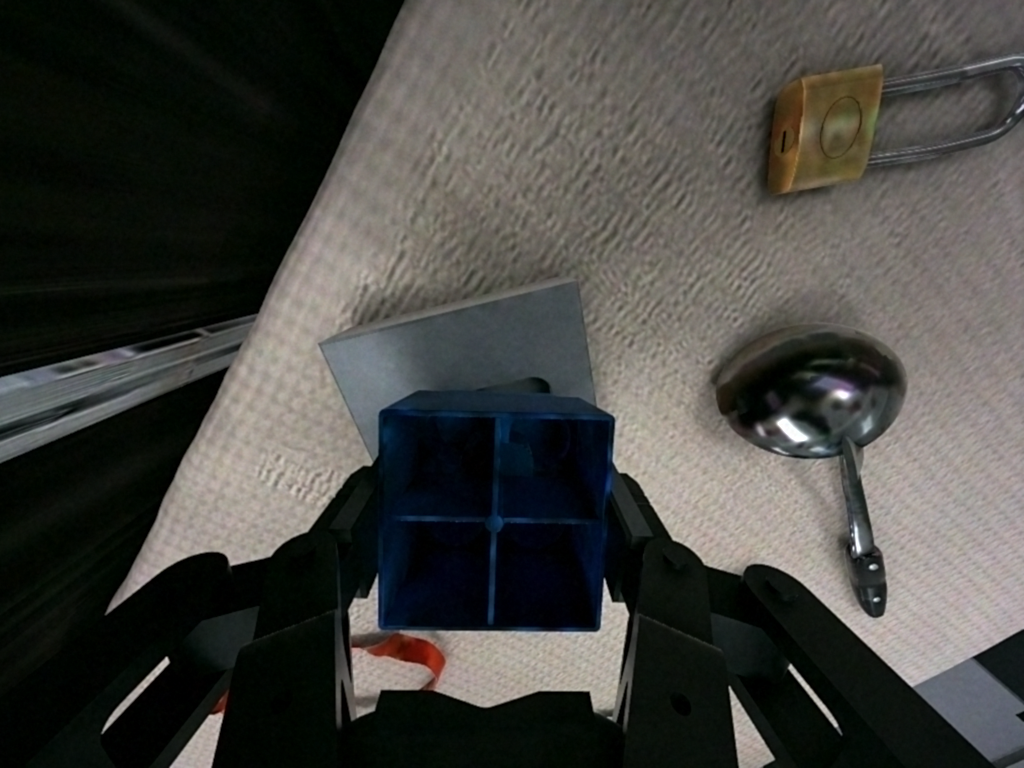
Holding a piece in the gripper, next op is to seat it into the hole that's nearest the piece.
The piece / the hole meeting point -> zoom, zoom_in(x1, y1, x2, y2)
zoom_in(340, 300, 700, 660)
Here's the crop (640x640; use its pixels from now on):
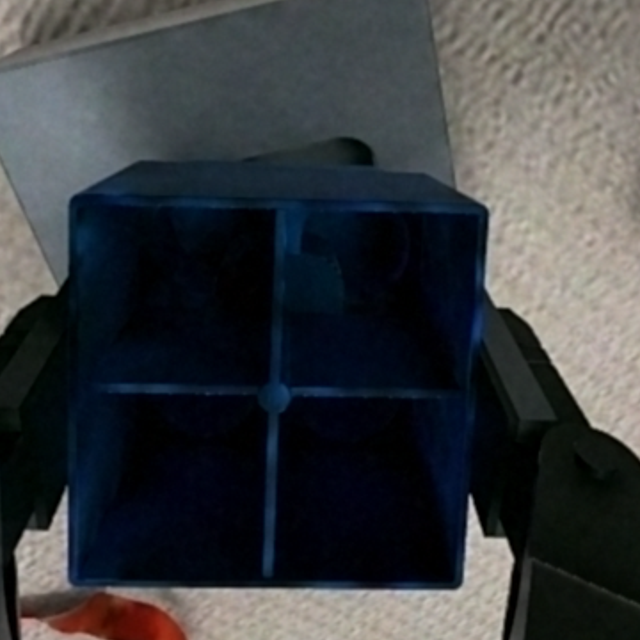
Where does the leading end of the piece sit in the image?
(280, 283)
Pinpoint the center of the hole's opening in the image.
(281, 261)
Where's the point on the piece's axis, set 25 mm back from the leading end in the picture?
(278, 322)
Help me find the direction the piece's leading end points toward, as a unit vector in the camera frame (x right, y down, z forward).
[-0.03, -0.09, 1.00]
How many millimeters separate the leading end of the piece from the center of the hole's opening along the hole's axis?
10.0 mm
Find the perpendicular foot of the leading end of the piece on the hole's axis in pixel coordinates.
(280, 283)
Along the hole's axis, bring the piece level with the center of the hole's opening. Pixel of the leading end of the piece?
(280, 261)
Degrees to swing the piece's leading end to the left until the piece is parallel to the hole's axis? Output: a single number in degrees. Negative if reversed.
1
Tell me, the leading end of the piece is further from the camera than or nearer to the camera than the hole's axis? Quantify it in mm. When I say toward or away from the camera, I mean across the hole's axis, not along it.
0.1 mm further
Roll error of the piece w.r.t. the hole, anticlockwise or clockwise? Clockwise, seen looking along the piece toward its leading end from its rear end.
clockwise
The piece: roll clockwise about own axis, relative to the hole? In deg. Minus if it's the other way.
16
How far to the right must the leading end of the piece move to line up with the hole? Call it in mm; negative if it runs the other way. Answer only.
0.2
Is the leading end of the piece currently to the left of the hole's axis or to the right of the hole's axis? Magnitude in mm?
0.2 mm left
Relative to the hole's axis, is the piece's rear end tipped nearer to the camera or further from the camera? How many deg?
16° nearer
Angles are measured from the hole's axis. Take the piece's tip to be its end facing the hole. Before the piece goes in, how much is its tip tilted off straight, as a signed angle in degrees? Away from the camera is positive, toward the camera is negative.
+16°
